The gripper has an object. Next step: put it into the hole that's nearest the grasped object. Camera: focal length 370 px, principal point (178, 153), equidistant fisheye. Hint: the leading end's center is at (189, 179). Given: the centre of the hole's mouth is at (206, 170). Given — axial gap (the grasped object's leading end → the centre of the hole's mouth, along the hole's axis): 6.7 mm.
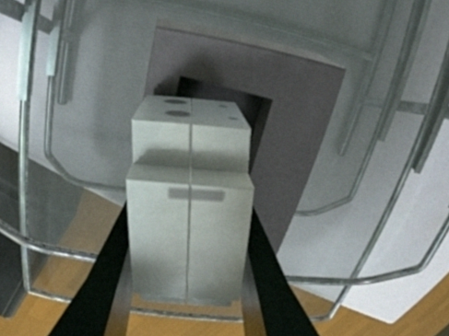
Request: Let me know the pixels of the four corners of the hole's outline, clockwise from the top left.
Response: (179, 75), (274, 94), (227, 244), (148, 235)
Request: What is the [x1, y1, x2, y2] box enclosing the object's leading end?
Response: [146, 95, 235, 248]
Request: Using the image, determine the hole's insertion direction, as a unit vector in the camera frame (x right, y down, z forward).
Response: [-0.05, -0.44, 0.90]
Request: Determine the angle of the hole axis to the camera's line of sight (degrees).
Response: 30°
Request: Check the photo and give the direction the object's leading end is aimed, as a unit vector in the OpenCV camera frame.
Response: [0.03, -0.40, 0.92]
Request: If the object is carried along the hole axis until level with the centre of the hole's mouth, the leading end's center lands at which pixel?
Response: (188, 171)
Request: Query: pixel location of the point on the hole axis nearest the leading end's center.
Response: (208, 179)
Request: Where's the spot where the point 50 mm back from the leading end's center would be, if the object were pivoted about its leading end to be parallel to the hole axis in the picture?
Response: (201, 267)
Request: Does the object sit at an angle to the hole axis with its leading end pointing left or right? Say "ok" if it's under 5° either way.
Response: ok
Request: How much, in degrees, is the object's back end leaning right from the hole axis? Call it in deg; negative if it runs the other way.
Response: -4
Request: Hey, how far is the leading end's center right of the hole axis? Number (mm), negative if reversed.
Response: -7.8
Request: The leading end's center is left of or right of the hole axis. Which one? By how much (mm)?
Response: Left, 7.8 mm
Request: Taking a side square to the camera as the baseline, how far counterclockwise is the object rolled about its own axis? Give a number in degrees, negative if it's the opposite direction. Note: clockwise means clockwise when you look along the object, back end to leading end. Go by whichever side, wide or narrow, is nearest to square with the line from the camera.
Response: -1
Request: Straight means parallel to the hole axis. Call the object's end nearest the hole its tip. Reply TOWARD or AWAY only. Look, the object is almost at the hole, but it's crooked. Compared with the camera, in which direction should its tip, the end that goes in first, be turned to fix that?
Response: TOWARD
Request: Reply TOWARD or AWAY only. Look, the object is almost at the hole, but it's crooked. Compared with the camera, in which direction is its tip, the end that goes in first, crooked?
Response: AWAY
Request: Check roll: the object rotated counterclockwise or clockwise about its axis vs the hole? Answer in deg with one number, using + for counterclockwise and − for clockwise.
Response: 10
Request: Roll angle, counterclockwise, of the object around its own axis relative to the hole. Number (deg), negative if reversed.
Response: 10
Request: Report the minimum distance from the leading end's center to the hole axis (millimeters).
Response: 7.9 mm
